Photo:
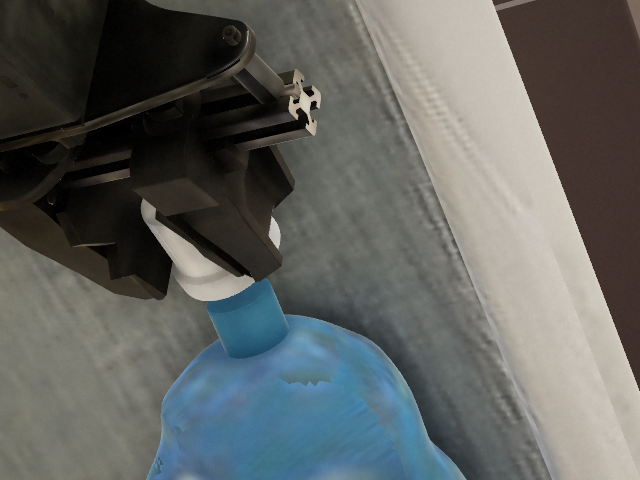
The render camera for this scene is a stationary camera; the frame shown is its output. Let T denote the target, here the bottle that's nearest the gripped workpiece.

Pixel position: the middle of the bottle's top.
[237, 294]
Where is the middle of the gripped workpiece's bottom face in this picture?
[231, 257]
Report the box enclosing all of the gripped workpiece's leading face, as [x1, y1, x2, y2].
[182, 214, 281, 302]
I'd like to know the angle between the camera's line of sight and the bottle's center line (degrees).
66
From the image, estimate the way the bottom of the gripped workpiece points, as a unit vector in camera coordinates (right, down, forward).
[0.47, 0.64, 0.61]
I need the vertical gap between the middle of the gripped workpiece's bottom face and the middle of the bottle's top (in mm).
8.0
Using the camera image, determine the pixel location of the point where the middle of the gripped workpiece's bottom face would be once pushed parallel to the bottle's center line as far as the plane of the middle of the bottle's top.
[244, 287]
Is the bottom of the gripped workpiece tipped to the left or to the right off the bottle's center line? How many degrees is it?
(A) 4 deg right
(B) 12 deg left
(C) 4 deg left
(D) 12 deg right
D
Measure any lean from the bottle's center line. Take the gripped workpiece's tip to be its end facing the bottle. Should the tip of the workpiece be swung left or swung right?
It should be swung left.
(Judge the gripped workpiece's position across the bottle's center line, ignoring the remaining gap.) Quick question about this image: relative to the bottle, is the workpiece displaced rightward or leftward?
It's displaced rightward.
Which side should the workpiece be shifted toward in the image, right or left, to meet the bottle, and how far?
Left, 2.0 mm
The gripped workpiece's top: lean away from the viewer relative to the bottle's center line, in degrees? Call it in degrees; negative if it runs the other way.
-14
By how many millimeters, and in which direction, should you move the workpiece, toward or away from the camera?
1.7 mm toward the camera
